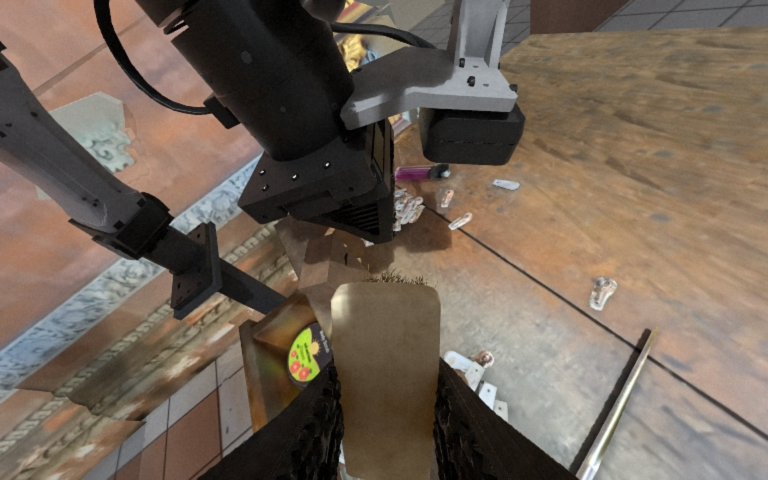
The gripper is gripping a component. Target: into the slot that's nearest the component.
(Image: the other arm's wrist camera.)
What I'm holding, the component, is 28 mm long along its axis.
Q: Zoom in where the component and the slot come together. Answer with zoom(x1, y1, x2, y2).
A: zoom(300, 190, 400, 290)
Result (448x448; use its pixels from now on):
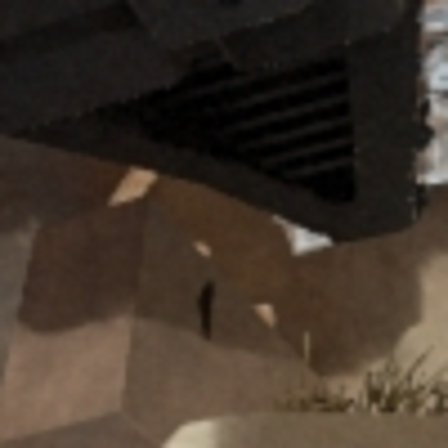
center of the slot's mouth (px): (205, 306)
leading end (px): (295, 236)
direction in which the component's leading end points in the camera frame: [-0.88, 0.31, 0.36]
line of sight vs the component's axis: 65 degrees

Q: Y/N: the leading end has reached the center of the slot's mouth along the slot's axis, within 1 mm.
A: no
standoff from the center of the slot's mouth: 24 mm
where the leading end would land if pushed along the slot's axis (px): (182, 268)
